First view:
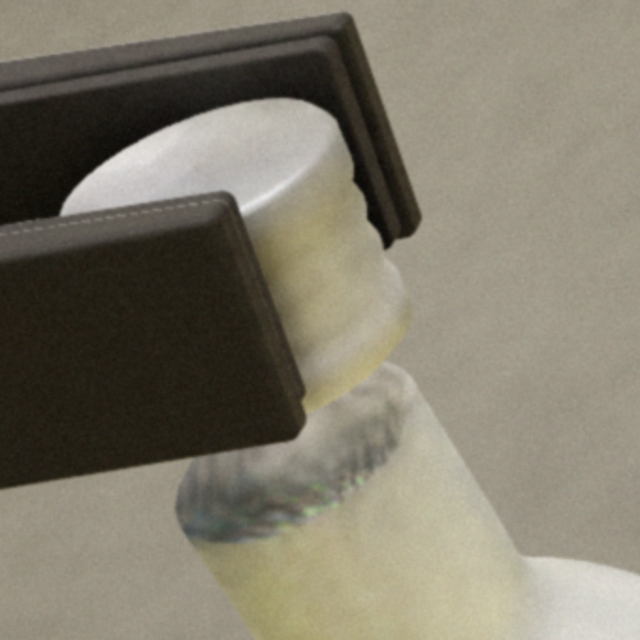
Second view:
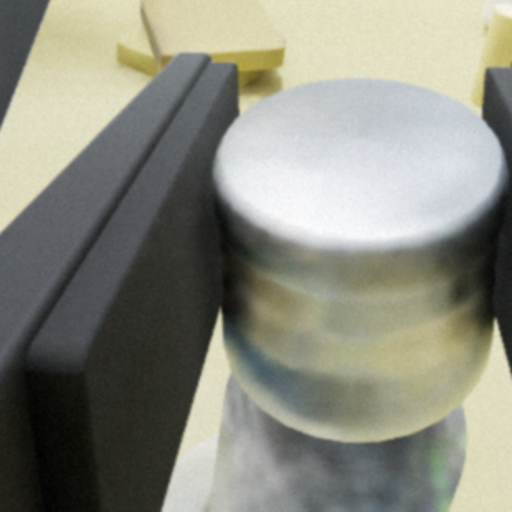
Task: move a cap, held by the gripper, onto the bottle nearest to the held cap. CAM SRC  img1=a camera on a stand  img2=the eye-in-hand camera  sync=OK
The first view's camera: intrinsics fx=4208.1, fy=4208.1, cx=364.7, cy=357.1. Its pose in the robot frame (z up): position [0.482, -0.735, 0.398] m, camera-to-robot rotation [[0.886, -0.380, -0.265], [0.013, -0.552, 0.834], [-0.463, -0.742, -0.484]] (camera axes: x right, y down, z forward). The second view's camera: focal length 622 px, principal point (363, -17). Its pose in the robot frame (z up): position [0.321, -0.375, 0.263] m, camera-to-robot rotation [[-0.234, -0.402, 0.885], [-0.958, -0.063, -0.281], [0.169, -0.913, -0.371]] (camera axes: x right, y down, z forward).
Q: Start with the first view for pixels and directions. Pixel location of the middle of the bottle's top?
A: (296, 452)
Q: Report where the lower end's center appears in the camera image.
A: (277, 368)
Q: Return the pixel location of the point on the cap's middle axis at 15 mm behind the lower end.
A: (219, 235)
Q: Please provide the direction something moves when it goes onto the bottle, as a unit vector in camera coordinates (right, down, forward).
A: [0.46, 0.74, 0.48]
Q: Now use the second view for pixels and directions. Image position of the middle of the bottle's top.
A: (346, 405)
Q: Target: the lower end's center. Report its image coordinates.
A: (357, 317)
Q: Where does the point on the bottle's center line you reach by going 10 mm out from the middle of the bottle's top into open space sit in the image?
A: (361, 342)
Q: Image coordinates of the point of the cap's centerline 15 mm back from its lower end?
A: (360, 201)
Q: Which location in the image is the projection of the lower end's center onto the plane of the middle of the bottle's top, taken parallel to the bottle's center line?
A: (343, 378)
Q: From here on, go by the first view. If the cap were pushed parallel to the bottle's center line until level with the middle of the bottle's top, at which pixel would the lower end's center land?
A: (324, 442)
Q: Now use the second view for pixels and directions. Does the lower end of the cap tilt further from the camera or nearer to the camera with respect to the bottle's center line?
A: Nearer
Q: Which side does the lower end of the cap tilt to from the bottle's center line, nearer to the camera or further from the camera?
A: Nearer
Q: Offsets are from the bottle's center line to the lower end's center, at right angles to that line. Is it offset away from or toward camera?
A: Away
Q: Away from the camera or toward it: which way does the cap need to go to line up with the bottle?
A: toward
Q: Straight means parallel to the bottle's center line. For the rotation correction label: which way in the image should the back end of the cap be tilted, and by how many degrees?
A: Right, 9°
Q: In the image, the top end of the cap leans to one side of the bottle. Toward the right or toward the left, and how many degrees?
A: Toward the left, 9°
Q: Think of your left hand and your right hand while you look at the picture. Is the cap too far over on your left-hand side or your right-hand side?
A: It's too far over on the left-hand side.
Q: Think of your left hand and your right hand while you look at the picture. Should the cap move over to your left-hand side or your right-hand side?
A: It should move over to the right-hand side.
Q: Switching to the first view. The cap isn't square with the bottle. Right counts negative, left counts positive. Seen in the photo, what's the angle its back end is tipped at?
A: -9°
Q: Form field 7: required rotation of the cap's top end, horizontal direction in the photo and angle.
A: Left, 9°
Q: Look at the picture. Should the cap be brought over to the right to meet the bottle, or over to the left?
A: left
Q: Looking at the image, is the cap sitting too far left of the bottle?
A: No
